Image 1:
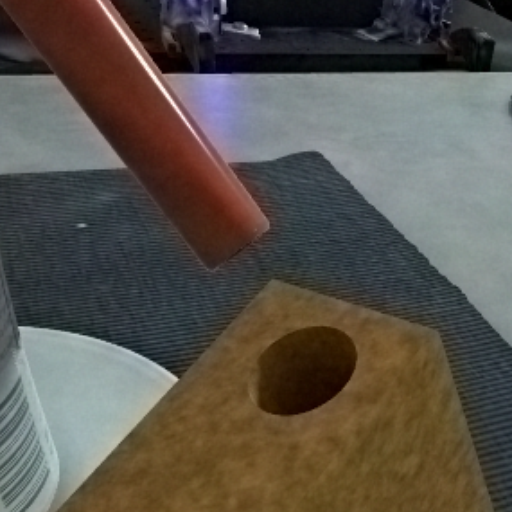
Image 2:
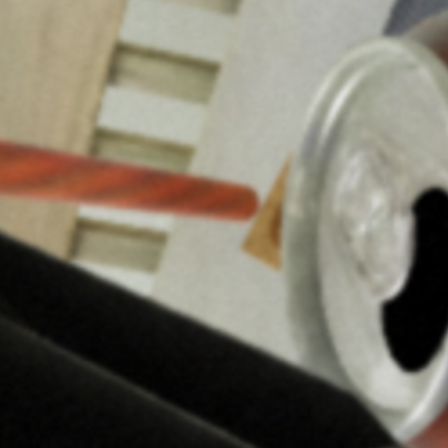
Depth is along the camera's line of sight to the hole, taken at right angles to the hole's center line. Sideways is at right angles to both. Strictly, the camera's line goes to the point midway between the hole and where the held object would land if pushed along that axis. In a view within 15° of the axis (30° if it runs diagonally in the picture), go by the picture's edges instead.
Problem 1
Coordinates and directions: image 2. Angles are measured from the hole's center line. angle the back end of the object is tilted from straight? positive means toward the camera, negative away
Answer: +33°
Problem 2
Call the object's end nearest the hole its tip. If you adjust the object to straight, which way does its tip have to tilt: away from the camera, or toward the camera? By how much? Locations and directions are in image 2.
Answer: Toward the camera, 33 degrees
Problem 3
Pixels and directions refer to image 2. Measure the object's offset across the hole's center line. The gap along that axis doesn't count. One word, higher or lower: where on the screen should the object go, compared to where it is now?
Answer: higher
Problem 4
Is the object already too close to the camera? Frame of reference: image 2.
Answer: Yes
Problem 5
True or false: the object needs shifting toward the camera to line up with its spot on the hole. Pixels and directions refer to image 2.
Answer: False
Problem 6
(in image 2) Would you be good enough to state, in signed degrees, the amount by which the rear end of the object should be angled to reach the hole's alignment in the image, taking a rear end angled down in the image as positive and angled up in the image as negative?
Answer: -7°
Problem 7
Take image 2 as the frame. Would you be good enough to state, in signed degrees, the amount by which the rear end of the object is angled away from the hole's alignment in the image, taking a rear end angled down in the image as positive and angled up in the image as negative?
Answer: +7°
